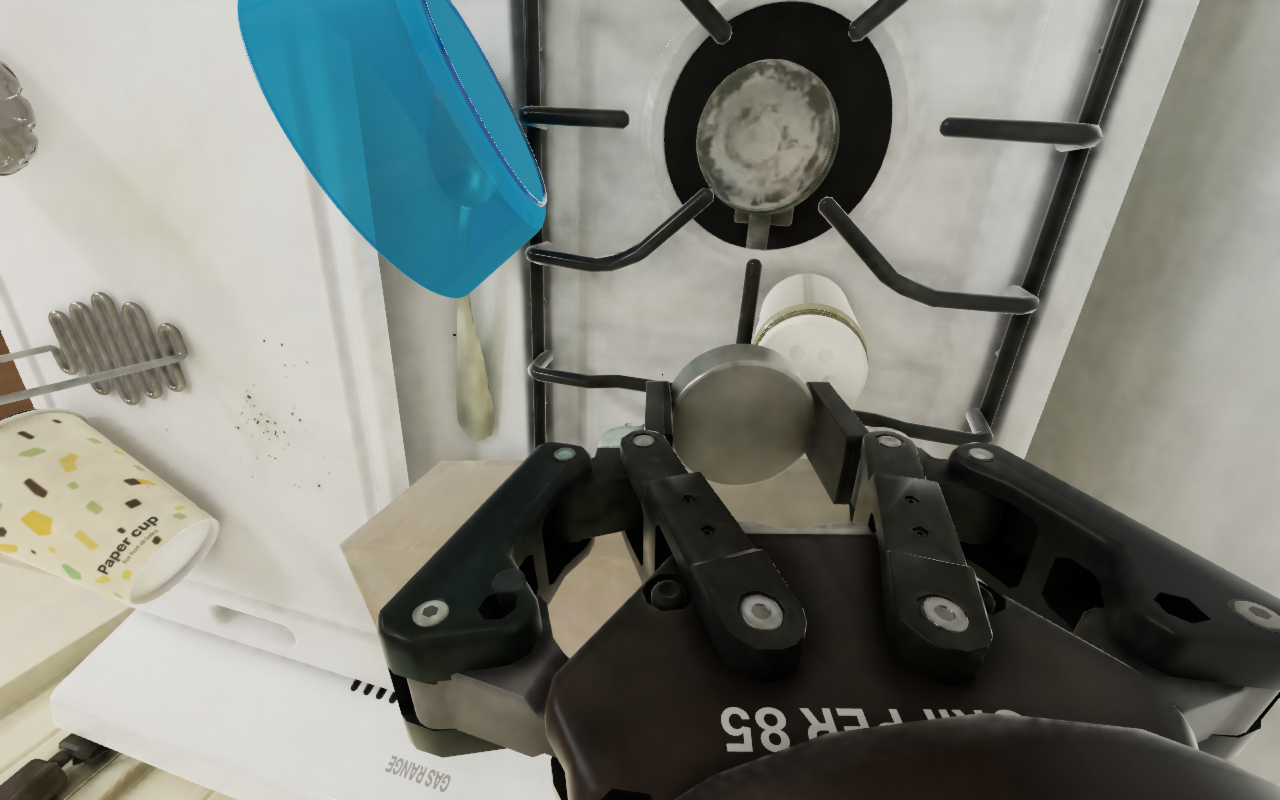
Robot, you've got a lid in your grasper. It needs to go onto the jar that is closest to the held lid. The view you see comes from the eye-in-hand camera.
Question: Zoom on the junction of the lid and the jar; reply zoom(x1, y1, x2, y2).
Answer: zoom(530, 210, 930, 610)
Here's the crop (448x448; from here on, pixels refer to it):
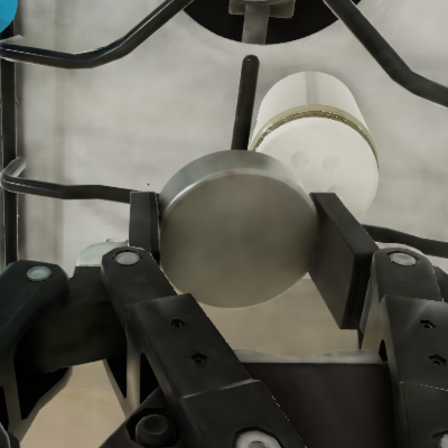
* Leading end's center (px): (229,220)
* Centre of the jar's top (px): (311,181)
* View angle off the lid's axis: 32°
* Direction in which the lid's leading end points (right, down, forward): [0.01, -0.49, 0.87]
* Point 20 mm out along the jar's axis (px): (313,203)
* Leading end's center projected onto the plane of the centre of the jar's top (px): (238,188)
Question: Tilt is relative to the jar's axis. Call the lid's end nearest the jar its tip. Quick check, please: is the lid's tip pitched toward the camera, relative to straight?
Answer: Yes
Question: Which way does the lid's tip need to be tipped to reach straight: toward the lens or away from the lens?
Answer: Away from the lens, by 7°.
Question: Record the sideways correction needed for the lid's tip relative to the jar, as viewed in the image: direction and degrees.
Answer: Right, 15°
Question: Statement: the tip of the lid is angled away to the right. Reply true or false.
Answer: false
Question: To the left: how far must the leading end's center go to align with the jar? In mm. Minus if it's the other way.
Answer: -22.7
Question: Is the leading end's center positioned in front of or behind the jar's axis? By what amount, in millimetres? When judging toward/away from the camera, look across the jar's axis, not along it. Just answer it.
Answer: 4.3 mm behind
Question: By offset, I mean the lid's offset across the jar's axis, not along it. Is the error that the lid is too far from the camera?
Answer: Yes
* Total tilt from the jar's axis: 16°
